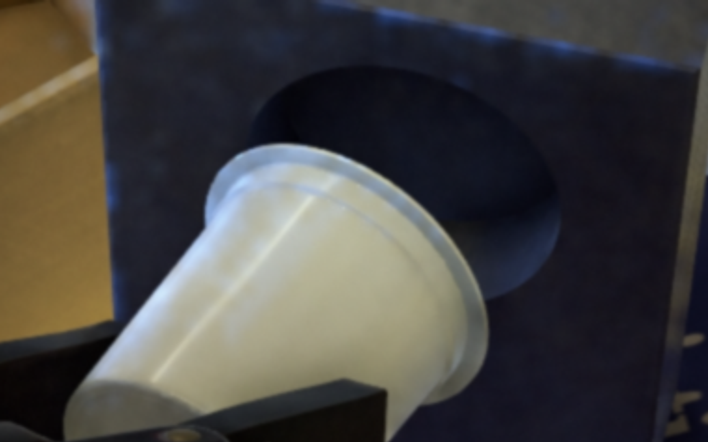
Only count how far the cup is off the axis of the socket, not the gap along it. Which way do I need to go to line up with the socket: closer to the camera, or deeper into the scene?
Deeper into the scene.
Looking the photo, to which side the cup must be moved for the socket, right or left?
Right
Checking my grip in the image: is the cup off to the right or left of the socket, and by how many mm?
Left, 3.4 mm
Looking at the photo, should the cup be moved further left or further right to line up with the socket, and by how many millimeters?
Further right, 3.4 mm
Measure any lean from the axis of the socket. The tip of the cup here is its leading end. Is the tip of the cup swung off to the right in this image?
Yes.
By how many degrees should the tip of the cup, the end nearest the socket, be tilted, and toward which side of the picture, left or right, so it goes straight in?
15° to the left
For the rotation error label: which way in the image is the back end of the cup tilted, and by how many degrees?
Left, 15°
